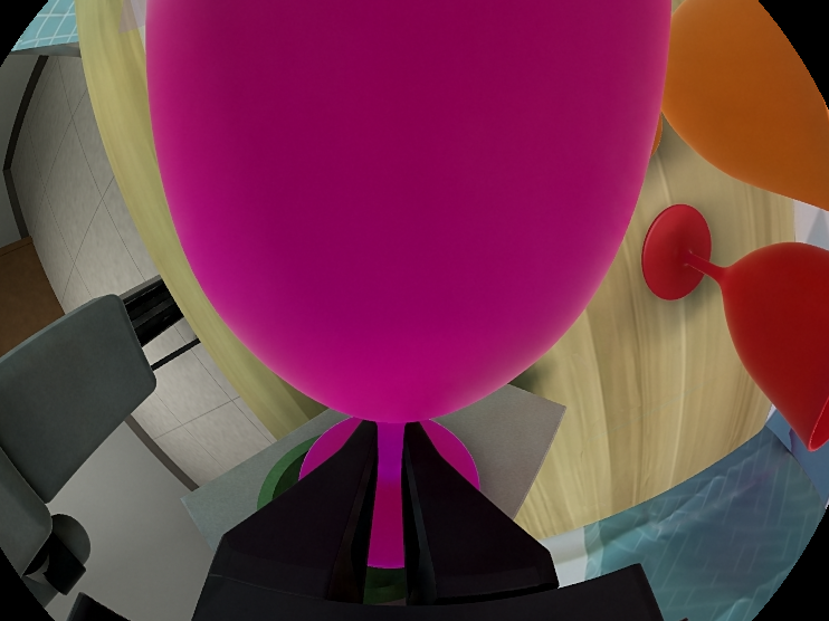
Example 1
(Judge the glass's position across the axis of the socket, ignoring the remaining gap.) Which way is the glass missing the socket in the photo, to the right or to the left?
It's missing it to the right.
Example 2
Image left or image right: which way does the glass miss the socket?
Image right
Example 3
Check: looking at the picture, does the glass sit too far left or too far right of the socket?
Too far right
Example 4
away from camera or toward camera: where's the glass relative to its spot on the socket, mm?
away from camera, 5.3 mm
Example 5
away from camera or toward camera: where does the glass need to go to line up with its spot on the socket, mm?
toward camera, 5.3 mm
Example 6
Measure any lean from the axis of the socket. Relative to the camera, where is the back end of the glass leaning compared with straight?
Toward the camera
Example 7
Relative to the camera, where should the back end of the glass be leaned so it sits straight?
Away from the camera
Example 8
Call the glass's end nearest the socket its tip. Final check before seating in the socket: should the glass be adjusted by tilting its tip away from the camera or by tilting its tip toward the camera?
It should be adjusted by tilting its tip 10° toward the camera.
